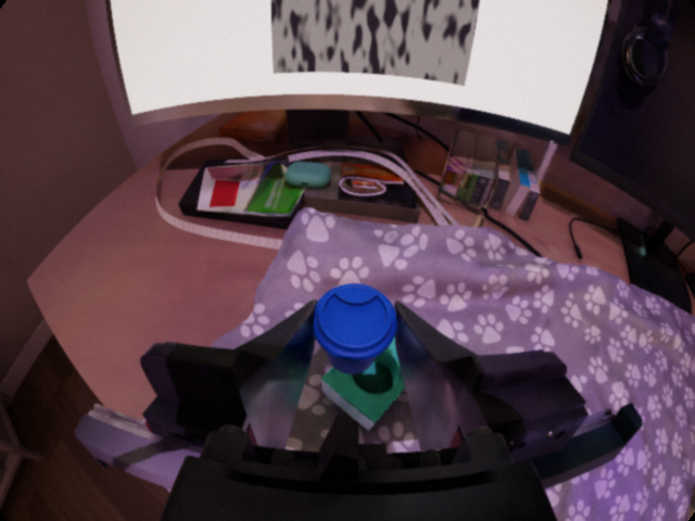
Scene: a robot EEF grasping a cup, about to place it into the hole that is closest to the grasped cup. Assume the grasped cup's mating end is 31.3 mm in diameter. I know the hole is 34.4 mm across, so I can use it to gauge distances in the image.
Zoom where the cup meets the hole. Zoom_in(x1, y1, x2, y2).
zoom_in(250, 260, 430, 440)
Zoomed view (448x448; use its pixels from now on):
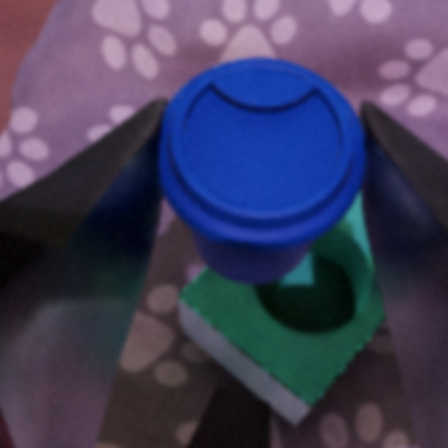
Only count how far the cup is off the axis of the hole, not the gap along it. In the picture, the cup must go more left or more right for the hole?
More right
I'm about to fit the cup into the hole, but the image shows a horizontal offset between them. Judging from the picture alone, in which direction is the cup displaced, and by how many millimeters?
Left, 18 mm.
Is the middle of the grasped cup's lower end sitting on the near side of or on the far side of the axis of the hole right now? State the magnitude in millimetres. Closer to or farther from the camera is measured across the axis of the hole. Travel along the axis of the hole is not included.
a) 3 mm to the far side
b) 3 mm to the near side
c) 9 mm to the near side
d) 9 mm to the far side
c
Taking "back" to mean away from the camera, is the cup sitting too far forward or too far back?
too far forward
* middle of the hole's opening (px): (312, 276)
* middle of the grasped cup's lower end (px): (251, 229)
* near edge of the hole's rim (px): (299, 331)
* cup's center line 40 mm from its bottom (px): (261, 145)
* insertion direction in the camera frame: [-0.03, 0.63, 0.78]
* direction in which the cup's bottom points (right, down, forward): [-0.03, 0.64, 0.77]
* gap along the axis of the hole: 49 mm
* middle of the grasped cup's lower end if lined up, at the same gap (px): (336, 211)
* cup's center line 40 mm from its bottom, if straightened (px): (260, 148)
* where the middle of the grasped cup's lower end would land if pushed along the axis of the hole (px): (245, 290)
